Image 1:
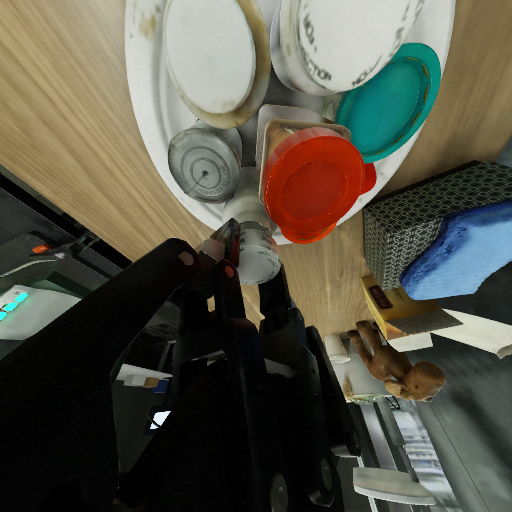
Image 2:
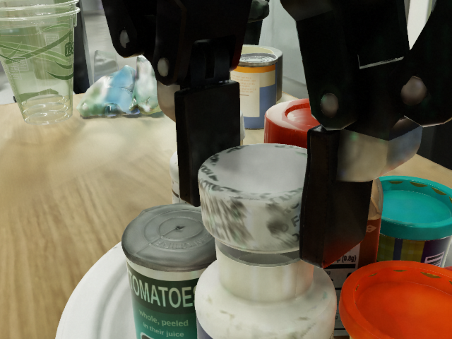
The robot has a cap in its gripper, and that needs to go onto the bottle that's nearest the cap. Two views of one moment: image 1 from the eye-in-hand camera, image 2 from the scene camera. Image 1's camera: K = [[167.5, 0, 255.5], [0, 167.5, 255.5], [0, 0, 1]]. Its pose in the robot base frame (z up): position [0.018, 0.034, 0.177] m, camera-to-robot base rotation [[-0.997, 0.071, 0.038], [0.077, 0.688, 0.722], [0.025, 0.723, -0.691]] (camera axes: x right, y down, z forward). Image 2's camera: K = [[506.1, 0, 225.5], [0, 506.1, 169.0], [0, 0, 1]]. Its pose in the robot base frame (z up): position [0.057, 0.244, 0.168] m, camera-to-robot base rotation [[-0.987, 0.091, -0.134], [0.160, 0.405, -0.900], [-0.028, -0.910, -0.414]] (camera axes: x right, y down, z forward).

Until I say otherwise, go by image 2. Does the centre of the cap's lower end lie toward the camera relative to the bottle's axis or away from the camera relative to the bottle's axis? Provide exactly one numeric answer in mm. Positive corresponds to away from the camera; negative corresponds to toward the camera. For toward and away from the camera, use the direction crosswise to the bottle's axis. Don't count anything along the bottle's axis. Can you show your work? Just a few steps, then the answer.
Image 2: leading end at (266, 219), bottle at (265, 237)
Image 1: leading end at (250, 249), bottle at (250, 239)
Let g be the gap along the axis, d the offset away from image 2's camera, and s the offset to the right in image 2
s ≈ 0.4 mm
In image 2 it looks 5.2 mm out along the axis: 0.85 g + 0.53 d = 5.2
In image 1 it looks 7.2 mm out along the axis: 0.65 g - 0.75 d + 0.11 s = 7.2
Solving: g = 7.8 mm, d = -2.8 mm
Answer: -2.8
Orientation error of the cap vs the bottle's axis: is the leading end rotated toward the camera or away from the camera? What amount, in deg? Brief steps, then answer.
If it were straight, the cap would be seen about 60° from end-on
It's seen about 59° from end-on
Its rear end leans 60 - 59 = 1° toward the camera, so its leading end points away from the camera
Answer: away, 1 deg
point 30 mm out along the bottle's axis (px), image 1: (250, 271)
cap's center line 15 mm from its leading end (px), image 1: (250, 265)
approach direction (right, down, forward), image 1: [-0.02, -0.72, 0.69]
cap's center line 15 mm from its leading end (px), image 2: (266, 174)
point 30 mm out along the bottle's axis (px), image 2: (265, 147)
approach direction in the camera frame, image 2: [0.03, 0.91, 0.41]
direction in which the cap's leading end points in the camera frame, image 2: [0.04, 0.90, 0.43]
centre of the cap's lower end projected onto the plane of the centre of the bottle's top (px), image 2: (266, 241)
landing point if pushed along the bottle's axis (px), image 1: (250, 241)
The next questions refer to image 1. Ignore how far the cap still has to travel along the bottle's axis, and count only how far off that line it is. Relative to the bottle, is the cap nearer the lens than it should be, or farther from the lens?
Farther
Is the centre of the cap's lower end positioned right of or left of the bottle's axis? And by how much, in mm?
0.0 mm
